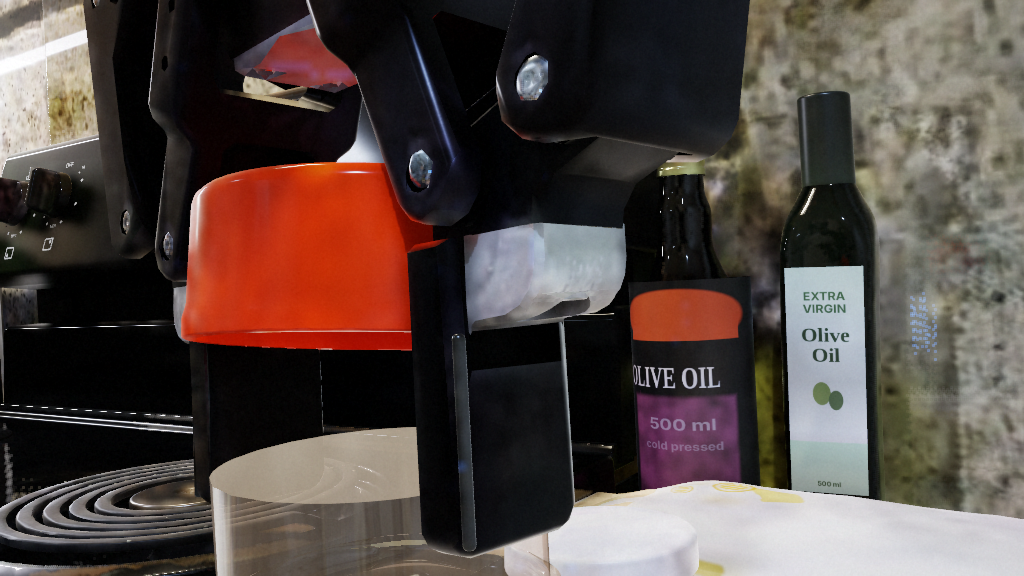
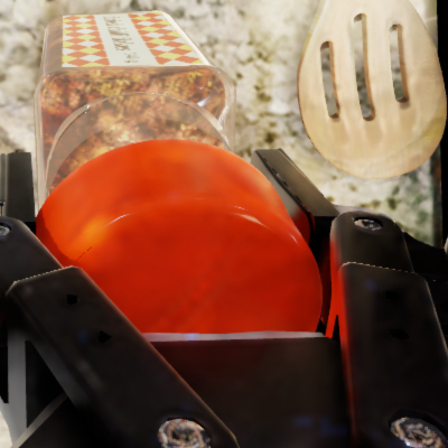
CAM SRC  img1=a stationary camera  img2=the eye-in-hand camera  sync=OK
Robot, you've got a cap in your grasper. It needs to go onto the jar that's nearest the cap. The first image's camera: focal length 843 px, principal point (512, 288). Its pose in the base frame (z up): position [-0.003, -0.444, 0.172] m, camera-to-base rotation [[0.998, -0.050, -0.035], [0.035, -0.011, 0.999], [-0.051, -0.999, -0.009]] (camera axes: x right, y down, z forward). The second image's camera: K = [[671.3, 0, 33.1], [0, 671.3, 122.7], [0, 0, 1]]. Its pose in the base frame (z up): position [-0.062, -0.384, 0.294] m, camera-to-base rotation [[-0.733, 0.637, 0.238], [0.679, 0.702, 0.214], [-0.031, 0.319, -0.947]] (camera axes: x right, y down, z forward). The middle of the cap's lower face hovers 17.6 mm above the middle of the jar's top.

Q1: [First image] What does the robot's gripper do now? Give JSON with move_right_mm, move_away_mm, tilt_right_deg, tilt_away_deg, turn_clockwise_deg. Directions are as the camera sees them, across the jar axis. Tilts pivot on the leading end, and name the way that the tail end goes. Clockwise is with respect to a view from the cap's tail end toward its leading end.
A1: {"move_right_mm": -0.4, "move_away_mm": 0.6, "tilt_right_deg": -4, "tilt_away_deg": -7, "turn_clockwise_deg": 0}
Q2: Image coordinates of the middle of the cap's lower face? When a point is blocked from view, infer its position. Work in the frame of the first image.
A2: (377, 343)
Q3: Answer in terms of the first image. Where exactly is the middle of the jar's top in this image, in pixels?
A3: (380, 456)
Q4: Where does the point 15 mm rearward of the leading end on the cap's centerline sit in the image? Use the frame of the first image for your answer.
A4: (378, 248)
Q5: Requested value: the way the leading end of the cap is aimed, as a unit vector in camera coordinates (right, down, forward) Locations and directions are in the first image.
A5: [0.00, 0.99, -0.11]
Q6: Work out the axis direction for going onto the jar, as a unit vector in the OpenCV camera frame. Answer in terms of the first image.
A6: [0.05, 1.00, 0.01]
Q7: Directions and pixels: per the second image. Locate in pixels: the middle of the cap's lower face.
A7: (156, 253)
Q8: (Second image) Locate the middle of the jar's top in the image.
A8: (149, 217)
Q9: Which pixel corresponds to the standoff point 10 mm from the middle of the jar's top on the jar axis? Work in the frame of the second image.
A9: (155, 236)
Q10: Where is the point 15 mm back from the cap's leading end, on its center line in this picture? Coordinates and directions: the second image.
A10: (171, 299)
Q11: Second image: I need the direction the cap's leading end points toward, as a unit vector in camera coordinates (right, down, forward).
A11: [-0.02, -0.43, 0.90]
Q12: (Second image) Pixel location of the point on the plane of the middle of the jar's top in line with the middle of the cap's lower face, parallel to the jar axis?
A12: (146, 217)
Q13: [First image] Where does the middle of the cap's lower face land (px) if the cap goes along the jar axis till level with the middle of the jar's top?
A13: (383, 456)
